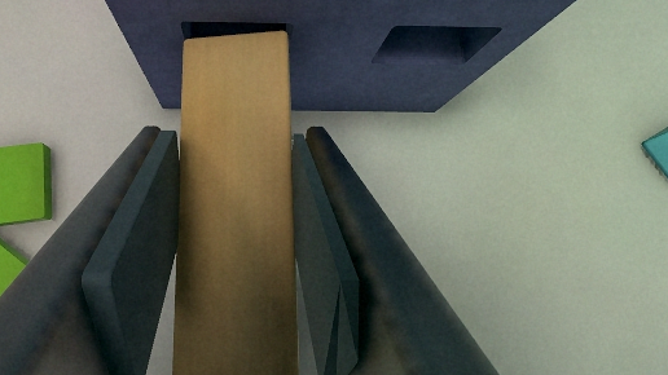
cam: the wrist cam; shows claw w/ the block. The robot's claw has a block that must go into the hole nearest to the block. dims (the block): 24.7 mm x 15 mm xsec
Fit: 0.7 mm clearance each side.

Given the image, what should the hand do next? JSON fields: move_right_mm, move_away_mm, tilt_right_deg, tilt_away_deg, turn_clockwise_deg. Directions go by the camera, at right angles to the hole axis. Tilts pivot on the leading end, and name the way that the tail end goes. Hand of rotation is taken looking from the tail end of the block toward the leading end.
{"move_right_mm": -0.4, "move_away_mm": -0.5, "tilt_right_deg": -1, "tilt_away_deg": 0, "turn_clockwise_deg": 9}
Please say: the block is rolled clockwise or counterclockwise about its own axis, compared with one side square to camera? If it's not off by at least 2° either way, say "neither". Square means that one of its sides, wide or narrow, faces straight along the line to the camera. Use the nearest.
Counterclockwise
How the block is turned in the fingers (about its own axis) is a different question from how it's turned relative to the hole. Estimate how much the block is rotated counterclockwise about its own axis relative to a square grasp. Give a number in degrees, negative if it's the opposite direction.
+9
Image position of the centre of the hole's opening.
(237, 43)
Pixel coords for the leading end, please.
(239, 51)
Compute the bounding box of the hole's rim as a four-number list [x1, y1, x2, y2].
[179, 21, 294, 62]
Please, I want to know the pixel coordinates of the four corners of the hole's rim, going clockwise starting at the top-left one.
(179, 21), (294, 23), (286, 62), (190, 60)
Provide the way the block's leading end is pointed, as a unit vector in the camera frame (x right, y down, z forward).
[-0.01, -0.98, 0.21]
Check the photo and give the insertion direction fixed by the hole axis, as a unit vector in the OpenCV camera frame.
[0.00, -0.98, 0.20]
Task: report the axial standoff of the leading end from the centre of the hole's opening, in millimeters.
1.7 mm
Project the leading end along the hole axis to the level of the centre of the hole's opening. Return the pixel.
(239, 44)
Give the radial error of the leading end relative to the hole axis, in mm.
0.6 mm
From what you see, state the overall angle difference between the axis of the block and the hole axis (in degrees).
1°
